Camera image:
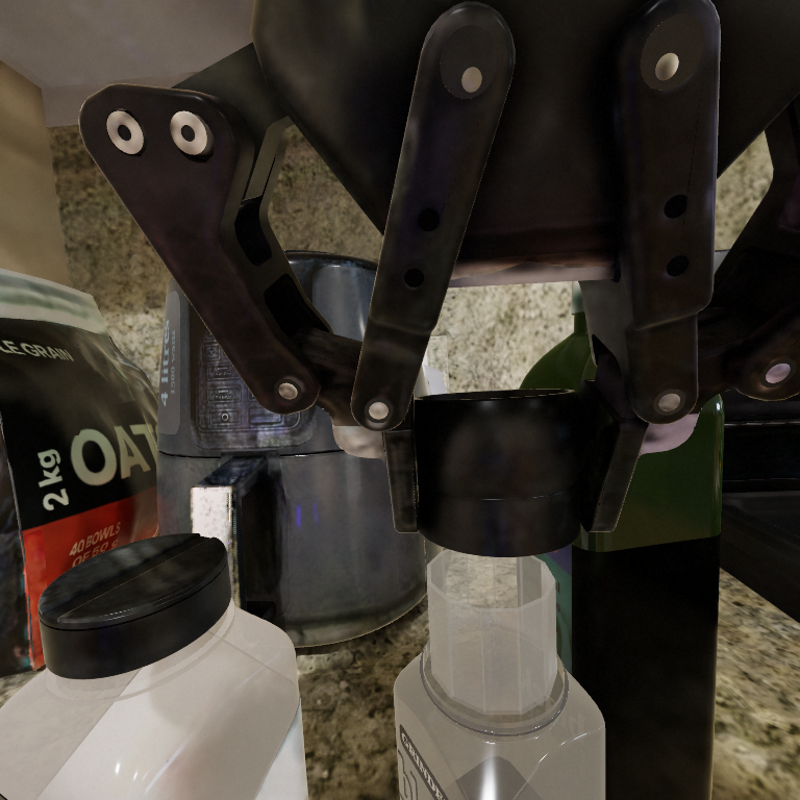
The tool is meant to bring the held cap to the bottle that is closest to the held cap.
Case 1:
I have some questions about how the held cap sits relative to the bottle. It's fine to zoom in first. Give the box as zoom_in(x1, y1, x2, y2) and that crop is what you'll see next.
zoom_in(230, 330, 650, 750)
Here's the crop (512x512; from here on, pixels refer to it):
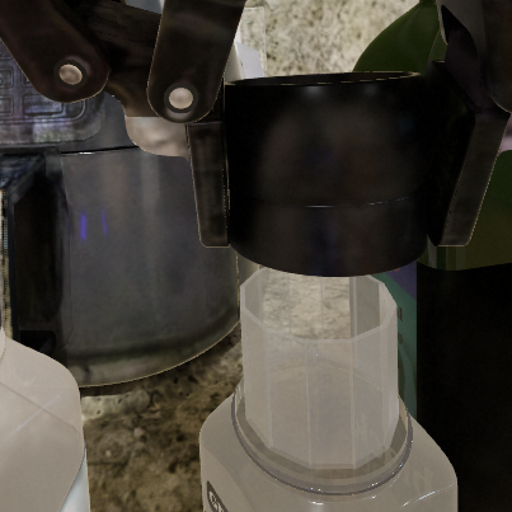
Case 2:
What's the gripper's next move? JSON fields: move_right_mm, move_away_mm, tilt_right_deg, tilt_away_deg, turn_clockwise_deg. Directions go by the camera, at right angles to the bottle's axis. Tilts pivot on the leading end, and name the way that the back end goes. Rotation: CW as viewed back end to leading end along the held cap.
{"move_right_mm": -2.7, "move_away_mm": 8.0, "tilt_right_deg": 1, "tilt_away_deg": -3, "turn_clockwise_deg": 0}
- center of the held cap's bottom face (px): (323, 234)
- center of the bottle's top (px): (314, 295)
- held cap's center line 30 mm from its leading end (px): (317, 114)
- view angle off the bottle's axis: 60.2°
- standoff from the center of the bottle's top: 20.7 mm
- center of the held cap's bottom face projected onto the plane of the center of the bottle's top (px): (325, 313)
